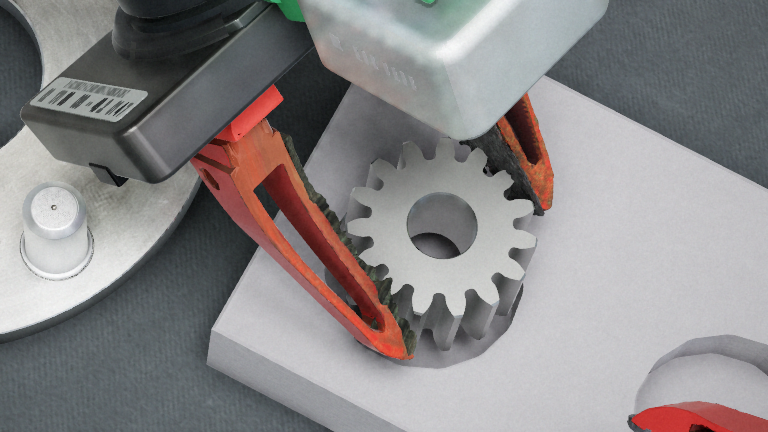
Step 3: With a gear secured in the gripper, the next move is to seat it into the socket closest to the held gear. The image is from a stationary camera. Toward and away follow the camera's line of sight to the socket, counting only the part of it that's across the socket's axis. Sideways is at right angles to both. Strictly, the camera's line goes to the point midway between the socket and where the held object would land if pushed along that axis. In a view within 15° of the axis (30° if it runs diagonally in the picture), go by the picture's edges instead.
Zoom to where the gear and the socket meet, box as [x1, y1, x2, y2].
[300, 92, 640, 432]
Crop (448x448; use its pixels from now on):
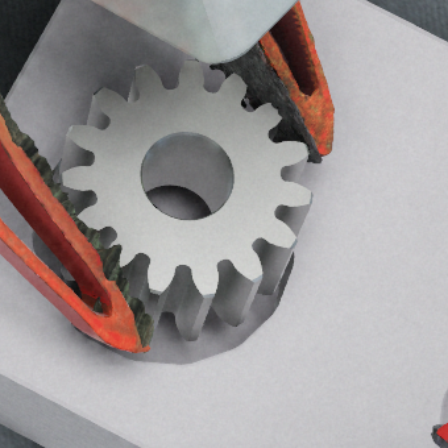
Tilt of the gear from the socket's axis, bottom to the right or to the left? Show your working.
Bottom at [171, 226]
20 mm back along its center line: [183, 186]
If it were straight, that would be at [187, 187]
The difference has a component of 3.5 px to the left
At about 5.97 px/mm, that's 3.5 / 5.97 = 0.6 mm
Its top leans asin(0.6 / 20) = 2° that way, so its bottom points to the right
Answer: right
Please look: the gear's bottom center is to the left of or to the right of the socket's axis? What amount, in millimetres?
right, 0.4 mm
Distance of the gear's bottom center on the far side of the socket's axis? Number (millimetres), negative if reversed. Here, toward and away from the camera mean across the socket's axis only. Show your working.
Bottom at [171, 226], socket at [164, 237]
Gap along the axis ≈ 0.9 mm
Pushed straight in, it lands at [170, 228]
Its miss has a component of 11.4 px further from the camera
Scale that way ≈ 5.37 px/mm
Offset = 11.4 / 5.37 = 2.1 mm
Answer: 2.1
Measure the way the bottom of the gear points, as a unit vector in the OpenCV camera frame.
[-0.09, 0.35, 0.93]
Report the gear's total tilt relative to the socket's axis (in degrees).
2 deg
